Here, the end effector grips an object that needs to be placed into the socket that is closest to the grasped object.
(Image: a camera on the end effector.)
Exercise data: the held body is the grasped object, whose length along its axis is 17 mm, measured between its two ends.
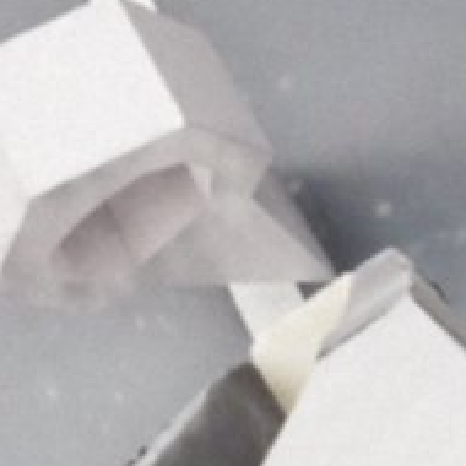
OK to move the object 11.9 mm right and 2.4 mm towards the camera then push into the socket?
No. That move goes the wrong way. Swing the object's tail end 2.5 degrees left and 13.3 degrees towards the camera, pivoting on its leading end. Move the object 11.9 mm left and 2.4 mm towards the camera. Then slide it straight in.

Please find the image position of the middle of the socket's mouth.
(133,225)

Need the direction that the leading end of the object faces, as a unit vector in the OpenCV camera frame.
[-0.52, -0.82, 0.26]

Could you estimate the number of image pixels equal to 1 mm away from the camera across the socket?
4.5

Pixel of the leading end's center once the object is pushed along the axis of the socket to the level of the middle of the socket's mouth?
(238,180)
